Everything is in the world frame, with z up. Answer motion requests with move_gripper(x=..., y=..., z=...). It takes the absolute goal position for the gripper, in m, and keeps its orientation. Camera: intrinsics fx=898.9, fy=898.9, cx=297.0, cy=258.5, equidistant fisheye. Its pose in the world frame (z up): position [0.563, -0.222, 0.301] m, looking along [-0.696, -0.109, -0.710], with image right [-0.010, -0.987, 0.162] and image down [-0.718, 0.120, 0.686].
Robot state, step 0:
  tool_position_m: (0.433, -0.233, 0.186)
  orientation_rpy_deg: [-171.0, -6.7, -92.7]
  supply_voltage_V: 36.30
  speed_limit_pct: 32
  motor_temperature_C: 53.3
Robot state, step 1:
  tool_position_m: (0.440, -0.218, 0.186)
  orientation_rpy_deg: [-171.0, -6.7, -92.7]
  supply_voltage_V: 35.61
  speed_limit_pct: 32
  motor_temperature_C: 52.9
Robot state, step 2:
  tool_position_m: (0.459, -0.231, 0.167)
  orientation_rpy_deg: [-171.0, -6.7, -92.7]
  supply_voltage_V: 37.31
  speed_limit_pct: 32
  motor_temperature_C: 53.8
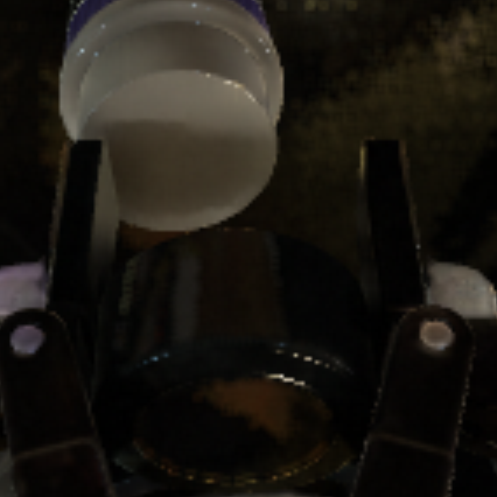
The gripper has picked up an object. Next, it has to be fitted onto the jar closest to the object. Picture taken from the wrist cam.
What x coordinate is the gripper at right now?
0.459
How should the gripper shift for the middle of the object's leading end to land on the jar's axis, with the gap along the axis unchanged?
move_gripper(x=0.466, y=-0.225, z=0.167)
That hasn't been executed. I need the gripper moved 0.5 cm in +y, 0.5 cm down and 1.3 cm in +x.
move_gripper(x=0.472, y=-0.226, z=0.162)
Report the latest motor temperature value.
53.8 C
